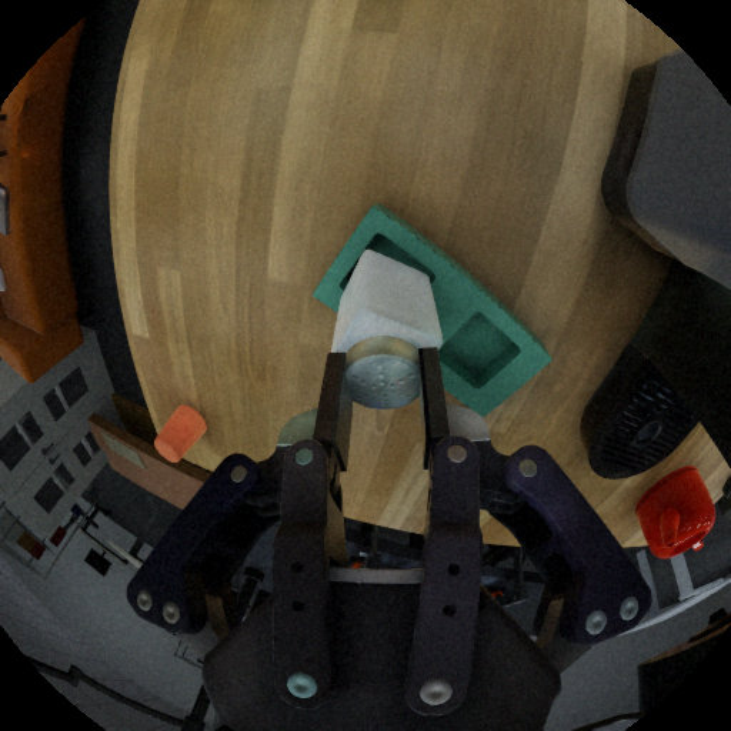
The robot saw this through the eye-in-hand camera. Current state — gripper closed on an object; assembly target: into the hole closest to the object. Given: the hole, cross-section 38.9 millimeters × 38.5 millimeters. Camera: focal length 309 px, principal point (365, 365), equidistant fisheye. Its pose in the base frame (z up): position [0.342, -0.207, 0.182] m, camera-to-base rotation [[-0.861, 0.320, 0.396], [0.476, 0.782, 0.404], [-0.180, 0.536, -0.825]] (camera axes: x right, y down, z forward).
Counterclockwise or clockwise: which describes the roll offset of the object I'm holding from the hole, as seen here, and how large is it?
Counterclockwise, 9.2°.

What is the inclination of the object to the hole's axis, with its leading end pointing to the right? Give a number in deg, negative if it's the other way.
-11.9

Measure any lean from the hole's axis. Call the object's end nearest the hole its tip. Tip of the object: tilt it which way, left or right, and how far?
11.9° to the right

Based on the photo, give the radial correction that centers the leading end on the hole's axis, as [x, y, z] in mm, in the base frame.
[-1.6, -1.2, 0.0]

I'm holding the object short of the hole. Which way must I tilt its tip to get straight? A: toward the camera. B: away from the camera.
B

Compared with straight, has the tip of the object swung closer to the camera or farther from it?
closer

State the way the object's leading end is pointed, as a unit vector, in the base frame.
[0.00, -0.27, -0.96]

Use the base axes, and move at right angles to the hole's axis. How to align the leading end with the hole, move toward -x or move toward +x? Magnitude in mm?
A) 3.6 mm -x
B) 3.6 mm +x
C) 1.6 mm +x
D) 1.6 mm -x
D

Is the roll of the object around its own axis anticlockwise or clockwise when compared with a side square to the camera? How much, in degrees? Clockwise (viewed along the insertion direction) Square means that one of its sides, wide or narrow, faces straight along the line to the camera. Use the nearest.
Clockwise, 26.2 degrees

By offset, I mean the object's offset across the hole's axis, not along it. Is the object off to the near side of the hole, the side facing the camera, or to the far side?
far

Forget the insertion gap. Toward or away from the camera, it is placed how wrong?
Too far away from the camera

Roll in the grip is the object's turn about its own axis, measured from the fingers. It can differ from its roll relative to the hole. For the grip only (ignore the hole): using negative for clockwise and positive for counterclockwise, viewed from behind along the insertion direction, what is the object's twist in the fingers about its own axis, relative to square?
-30.6°

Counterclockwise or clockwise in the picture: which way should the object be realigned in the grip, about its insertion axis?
counterclockwise
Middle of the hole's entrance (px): (386, 281)
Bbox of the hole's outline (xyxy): [337, 230, 438, 327]
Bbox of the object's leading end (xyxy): [339, 246, 430, 323]
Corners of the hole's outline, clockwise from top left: (377, 230), (438, 276), (394, 327), (337, 286)
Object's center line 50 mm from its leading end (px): (383, 356)
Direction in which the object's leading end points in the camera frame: [0.04, -0.73, 0.68]
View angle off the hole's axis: 18.4 degrees
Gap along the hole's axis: 6.0 mm
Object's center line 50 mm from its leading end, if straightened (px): (366, 329)
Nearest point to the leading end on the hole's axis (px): (385, 284)
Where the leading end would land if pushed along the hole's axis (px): (384, 284)
